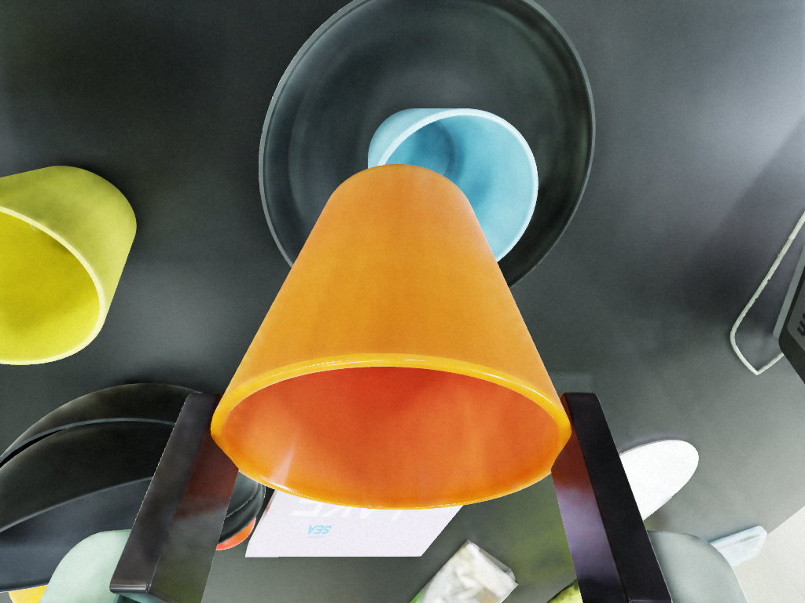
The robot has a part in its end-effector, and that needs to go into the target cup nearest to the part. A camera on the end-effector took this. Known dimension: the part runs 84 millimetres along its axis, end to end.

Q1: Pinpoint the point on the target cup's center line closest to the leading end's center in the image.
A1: (479, 232)
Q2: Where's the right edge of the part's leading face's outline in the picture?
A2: (473, 234)
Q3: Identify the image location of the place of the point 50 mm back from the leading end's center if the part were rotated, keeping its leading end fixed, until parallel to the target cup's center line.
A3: (436, 306)
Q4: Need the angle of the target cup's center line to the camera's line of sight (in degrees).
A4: 28°
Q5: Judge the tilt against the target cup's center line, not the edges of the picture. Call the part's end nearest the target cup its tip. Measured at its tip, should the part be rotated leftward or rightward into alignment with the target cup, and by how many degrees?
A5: Leftward, 12°
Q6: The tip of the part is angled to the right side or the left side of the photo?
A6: It is angled to the right side.
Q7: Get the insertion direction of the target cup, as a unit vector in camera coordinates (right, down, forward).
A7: [-0.21, -0.54, 0.81]
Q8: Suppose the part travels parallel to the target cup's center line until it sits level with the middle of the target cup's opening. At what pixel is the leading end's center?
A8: (385, 203)
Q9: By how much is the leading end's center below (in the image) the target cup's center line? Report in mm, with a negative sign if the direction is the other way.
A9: -4
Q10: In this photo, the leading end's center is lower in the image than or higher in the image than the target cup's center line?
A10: higher
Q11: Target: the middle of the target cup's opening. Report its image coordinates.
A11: (455, 205)
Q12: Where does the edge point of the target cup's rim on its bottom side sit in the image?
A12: (450, 277)
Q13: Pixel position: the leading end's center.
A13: (398, 230)
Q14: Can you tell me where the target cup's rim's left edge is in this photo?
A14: (372, 212)
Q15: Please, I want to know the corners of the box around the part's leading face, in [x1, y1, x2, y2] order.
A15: [323, 161, 474, 283]
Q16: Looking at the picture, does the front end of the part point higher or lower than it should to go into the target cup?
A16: higher
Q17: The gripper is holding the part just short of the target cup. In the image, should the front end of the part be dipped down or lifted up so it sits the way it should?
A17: down
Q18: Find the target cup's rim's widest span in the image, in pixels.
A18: 172 px
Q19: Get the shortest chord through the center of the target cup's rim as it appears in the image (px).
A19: 149 px
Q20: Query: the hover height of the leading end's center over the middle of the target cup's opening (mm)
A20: 29 mm
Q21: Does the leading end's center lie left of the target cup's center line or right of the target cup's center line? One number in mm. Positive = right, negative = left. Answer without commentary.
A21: -31
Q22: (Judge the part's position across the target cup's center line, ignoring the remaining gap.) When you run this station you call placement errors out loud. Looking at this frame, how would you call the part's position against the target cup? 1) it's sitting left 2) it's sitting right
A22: 1
